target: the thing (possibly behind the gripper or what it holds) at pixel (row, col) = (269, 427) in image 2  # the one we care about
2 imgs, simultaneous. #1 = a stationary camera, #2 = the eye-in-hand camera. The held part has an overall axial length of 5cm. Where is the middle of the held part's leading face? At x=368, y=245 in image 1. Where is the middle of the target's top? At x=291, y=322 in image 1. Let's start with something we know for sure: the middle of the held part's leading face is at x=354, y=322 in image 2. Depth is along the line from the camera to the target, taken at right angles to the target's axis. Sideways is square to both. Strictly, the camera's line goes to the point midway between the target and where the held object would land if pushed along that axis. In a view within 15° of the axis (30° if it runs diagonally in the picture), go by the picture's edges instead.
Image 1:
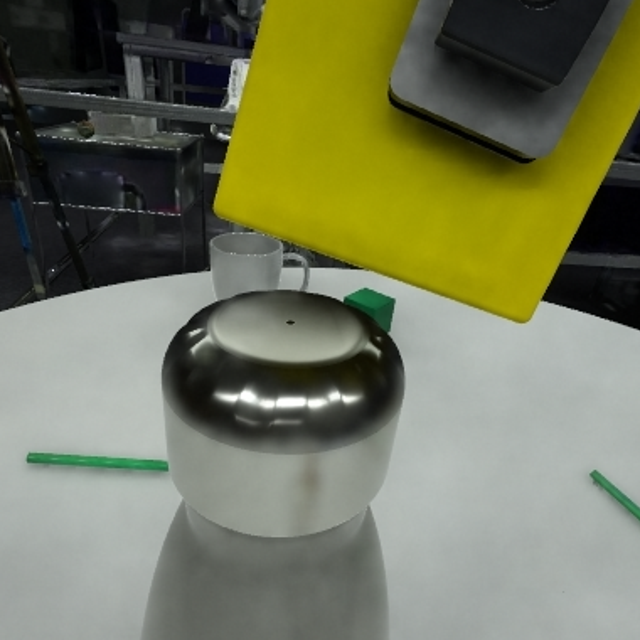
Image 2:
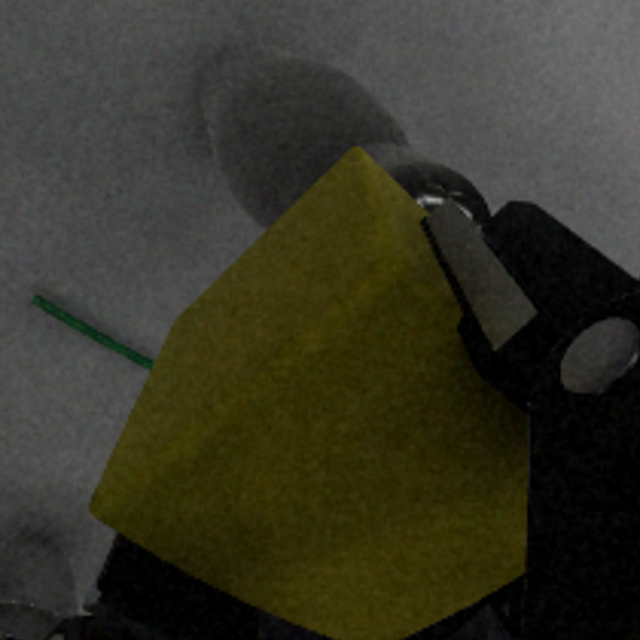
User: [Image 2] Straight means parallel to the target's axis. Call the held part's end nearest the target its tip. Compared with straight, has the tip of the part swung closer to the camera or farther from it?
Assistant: farther

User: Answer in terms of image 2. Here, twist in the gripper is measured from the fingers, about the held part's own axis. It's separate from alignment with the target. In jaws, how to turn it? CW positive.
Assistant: +2°

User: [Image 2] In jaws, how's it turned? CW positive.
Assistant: -2°

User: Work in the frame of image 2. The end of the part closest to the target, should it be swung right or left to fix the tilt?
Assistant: It should be swung left.

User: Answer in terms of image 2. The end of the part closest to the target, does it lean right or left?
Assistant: It leans right.
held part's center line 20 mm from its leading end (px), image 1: x=407, y=141
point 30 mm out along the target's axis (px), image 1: x=304, y=137
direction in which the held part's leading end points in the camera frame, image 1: [-0.33, 0.89, 0.31]
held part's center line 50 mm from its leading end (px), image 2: x=381, y=530
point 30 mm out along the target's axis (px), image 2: x=503, y=341
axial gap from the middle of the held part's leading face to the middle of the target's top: 10 mm
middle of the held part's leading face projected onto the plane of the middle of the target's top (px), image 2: x=338, y=297
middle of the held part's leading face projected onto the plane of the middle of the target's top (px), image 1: x=361, y=293

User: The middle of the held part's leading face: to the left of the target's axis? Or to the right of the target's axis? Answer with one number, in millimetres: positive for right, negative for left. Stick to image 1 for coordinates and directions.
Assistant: 12

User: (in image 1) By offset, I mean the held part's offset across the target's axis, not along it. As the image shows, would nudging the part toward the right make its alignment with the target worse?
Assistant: Yes
